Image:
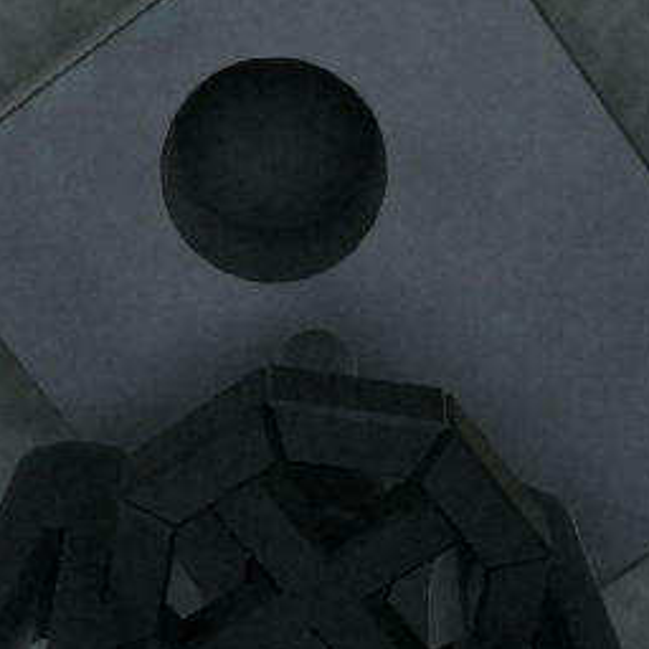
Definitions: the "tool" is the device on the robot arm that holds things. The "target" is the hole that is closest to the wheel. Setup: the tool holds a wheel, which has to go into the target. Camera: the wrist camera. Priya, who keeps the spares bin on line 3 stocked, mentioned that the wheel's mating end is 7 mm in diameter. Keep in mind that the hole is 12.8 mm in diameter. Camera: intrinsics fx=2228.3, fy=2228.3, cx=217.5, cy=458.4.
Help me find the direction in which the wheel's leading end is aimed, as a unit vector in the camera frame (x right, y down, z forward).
[0.03, -0.47, 0.88]
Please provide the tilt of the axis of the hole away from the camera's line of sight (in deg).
9 deg
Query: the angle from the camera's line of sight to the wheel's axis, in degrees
25 deg
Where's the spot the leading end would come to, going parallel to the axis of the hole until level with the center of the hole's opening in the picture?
(315,337)
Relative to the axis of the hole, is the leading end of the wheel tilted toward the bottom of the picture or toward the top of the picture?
Up
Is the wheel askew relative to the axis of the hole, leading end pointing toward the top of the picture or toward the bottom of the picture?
Up
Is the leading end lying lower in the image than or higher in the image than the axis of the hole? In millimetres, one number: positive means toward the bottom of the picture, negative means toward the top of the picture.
+10
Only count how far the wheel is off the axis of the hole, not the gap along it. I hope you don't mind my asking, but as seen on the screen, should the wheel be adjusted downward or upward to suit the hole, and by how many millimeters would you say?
Upward, 10 mm
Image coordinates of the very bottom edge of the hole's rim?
(272,283)
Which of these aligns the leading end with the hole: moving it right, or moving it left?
Left
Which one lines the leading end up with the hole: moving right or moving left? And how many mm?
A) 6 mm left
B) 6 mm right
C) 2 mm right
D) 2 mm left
D
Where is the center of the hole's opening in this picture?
(273,171)
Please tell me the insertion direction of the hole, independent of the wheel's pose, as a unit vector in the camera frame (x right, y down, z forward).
[0.03, -0.28, 0.96]
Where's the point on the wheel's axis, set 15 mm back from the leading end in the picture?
(318,474)
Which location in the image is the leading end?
(315,348)
